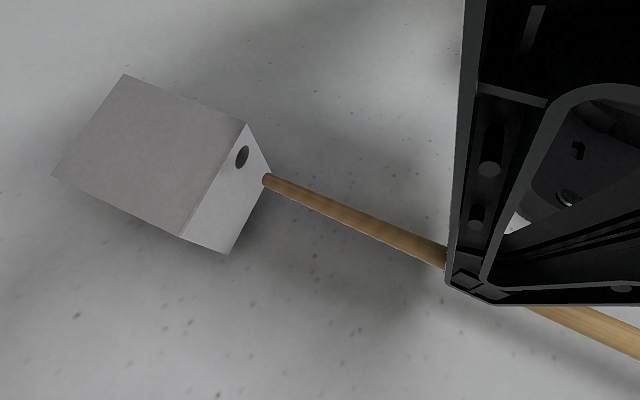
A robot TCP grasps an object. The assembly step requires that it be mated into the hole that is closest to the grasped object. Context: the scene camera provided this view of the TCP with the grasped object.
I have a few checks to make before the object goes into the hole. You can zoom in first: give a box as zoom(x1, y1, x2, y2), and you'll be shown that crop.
zoom(200, 120, 360, 280)
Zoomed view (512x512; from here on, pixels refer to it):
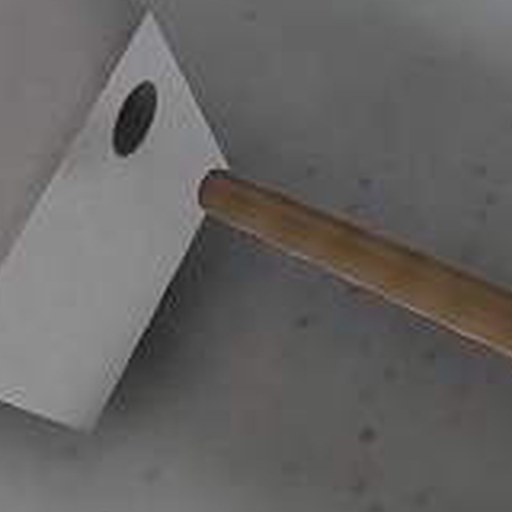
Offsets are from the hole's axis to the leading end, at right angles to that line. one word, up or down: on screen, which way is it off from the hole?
down
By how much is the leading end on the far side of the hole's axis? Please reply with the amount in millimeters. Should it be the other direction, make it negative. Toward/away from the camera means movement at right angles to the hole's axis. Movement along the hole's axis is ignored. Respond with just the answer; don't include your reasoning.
4.6
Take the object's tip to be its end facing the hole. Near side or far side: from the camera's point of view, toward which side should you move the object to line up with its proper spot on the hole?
Near side
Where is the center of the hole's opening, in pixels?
(135, 119)
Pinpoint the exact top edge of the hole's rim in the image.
(150, 84)
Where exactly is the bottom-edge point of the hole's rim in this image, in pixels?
(120, 155)
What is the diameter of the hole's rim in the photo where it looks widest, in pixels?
76 px
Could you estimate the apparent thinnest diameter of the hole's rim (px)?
33 px
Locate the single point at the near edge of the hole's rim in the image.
(119, 112)
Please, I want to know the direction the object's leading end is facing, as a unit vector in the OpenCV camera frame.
[-0.90, -0.40, 0.16]
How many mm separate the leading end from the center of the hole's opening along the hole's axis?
6.4 mm
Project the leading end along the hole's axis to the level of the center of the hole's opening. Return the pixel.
(142, 159)
